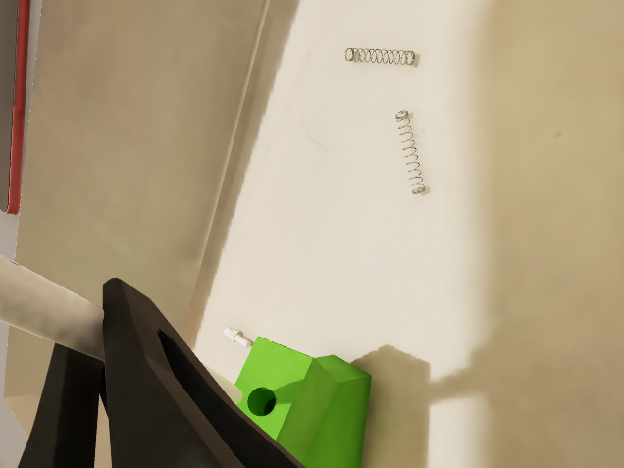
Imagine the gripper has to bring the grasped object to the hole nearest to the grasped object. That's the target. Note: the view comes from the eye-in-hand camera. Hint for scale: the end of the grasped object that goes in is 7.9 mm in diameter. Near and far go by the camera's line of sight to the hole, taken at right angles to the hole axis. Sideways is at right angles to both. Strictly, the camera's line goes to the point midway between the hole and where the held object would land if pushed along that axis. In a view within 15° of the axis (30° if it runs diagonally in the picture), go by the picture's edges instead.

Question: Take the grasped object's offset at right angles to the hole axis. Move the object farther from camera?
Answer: No
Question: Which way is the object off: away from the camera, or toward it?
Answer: away
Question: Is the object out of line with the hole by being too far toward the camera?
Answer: No
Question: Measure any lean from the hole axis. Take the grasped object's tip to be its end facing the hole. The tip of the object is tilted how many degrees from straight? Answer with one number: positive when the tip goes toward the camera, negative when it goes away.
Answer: +3°
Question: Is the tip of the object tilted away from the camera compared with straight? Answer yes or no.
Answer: no
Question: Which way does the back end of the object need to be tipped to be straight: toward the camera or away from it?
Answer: The back end needs to be tipped toward the camera.
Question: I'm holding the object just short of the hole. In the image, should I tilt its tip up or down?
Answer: Down
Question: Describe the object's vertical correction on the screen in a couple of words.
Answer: Move it up
